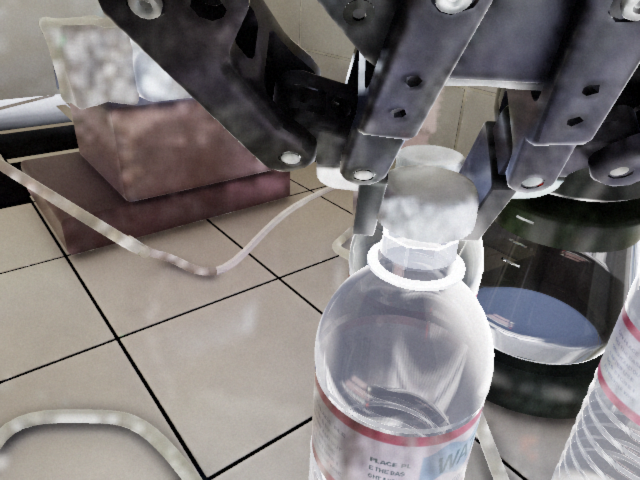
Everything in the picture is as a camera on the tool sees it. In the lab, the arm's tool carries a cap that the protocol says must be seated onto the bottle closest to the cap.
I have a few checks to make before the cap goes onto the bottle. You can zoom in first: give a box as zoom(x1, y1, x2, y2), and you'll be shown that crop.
zoom(360, 150, 510, 300)
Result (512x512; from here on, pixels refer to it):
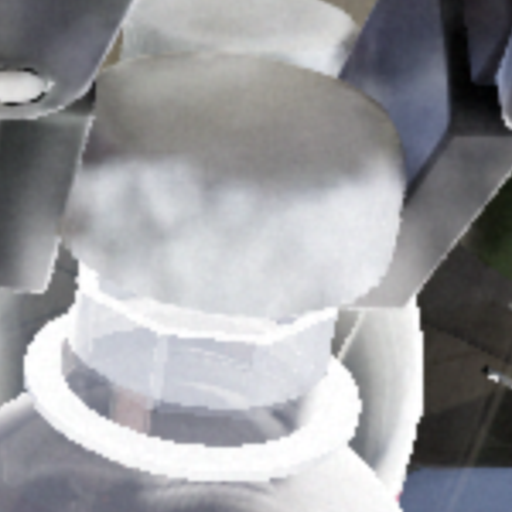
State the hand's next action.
Swing the cap's back end 3° further from the camera, pivoting on its leading end. Shift the cap 3.7 mm further from the camera. Then push it straight on.
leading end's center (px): [218, 229]
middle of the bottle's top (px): [205, 278]
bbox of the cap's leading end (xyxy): [51, 152, 390, 321]
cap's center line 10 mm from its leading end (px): [235, 129]
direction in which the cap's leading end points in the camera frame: [-0.04, 0.84, 0.54]
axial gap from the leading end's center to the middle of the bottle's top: 6.9 mm
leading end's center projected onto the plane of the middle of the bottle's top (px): [207, 297]
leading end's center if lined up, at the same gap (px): [215, 211]
